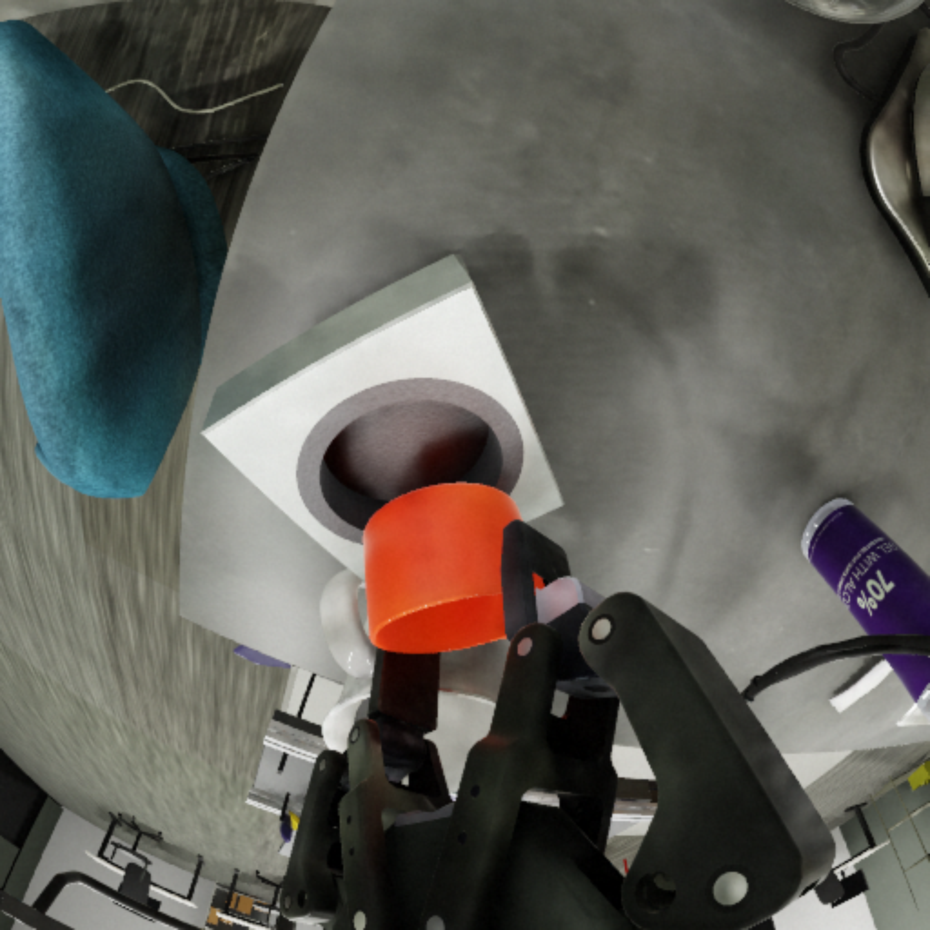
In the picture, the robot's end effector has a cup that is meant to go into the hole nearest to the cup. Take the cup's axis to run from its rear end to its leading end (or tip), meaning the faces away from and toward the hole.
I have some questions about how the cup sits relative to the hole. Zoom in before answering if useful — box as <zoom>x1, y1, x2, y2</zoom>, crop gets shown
<zoom>260, 320, 660, 720</zoom>
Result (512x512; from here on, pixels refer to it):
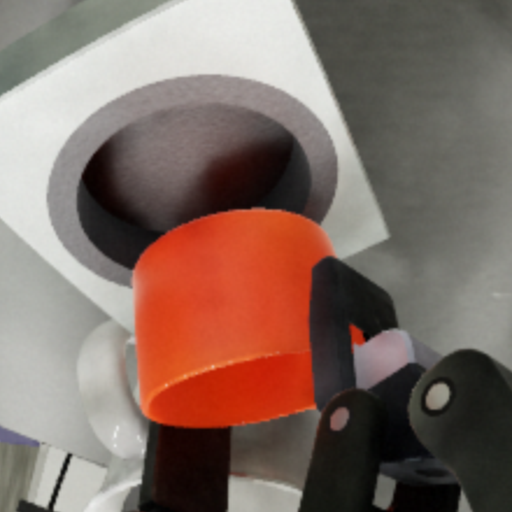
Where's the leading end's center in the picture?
(231, 262)
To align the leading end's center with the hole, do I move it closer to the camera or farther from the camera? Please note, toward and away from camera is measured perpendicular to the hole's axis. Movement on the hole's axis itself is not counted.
closer
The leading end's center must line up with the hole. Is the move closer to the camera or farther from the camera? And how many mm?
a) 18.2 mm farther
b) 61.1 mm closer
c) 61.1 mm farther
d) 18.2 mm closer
d
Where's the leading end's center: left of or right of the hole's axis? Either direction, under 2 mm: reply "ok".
right
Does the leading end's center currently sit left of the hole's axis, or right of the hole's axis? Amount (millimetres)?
right, 5.3 mm
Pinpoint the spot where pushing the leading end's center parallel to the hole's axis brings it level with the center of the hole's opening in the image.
(228, 246)
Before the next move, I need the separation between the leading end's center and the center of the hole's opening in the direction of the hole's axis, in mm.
5.4 mm
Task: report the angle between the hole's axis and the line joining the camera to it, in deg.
44°
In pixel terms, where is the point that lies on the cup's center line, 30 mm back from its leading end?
(255, 373)
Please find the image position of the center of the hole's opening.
(196, 202)
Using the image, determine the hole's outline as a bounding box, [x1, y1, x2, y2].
[76, 102, 311, 277]
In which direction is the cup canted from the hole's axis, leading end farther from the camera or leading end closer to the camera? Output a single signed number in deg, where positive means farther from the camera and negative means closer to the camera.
-10
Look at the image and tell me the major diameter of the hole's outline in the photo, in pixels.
237 px
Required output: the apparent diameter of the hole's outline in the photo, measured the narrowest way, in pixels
172 px
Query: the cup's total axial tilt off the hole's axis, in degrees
11°
